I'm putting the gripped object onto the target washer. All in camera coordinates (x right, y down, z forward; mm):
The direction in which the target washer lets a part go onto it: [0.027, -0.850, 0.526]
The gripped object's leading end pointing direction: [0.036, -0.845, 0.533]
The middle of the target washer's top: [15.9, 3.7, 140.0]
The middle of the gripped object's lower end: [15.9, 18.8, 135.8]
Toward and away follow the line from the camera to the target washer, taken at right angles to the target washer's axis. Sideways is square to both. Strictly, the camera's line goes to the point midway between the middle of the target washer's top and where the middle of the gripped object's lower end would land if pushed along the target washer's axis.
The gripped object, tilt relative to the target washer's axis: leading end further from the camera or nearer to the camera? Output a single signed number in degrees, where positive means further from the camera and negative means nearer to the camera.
1
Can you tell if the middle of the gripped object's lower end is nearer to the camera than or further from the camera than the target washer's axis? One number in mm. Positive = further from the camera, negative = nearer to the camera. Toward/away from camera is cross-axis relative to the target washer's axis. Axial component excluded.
4.4
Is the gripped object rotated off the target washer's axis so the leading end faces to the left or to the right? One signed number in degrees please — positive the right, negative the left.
0
